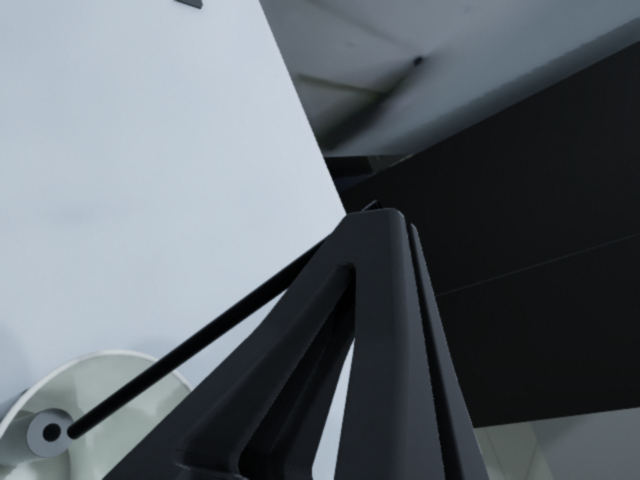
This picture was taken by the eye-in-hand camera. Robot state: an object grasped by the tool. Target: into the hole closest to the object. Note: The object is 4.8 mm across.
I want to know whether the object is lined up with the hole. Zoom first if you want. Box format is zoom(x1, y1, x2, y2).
zoom(0, 290, 190, 480)
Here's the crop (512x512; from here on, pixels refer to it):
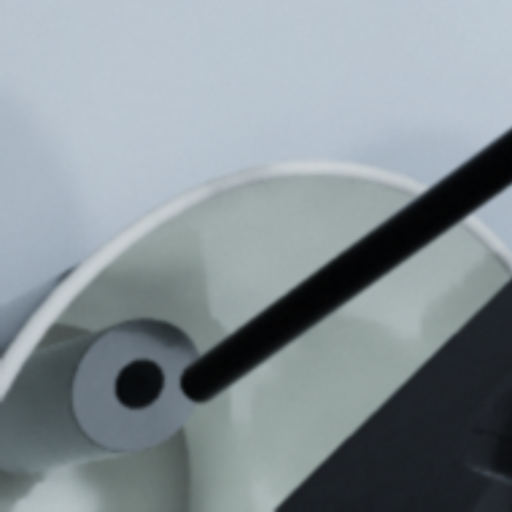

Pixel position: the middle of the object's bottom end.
(200, 382)

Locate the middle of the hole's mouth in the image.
(139, 383)

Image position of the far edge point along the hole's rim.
(164, 377)

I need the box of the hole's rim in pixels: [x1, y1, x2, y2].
[115, 359, 164, 409]

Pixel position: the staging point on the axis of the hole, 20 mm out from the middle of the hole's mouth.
(211, 365)

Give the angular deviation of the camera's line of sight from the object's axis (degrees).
39 degrees

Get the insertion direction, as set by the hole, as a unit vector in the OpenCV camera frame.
[-0.76, 0.34, 0.56]

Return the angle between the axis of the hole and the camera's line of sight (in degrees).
23 degrees

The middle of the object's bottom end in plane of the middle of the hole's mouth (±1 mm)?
No

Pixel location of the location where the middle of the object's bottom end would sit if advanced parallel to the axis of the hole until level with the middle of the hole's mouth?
(94, 408)

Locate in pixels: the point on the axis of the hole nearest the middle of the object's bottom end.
(247, 356)

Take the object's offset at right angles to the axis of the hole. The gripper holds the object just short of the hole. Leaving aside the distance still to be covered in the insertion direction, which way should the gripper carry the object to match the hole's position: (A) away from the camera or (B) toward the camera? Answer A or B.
A

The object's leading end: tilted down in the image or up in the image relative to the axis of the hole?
Down

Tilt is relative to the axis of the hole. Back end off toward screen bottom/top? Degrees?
Toward screen top, 16°

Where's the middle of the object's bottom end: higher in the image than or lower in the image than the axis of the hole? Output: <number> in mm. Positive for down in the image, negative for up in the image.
1.6

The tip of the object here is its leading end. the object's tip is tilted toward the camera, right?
yes

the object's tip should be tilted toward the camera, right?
no
